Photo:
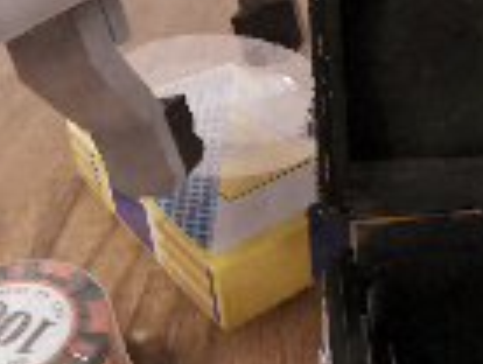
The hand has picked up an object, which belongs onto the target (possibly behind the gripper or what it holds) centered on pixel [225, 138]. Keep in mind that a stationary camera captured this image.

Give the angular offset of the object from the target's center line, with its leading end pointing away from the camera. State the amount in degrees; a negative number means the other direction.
5
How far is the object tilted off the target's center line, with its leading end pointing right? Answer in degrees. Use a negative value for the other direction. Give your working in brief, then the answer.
Leading end at (219, 112)
10 mm back along its center line: (221, 80)
If it were straight, that would be at (215, 79)
The difference has a component of 5.8 px right
At about 3.71 px/mm, that's 5.8 / 3.71 = 1.6 mm
Its back end leans asin(1.6 / 10) = 9° that way, so its leading end points left
=> -9
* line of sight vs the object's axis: 59°
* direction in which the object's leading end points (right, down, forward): [-0.10, 0.91, 0.41]
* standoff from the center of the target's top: 8.4 mm
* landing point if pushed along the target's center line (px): (222, 138)
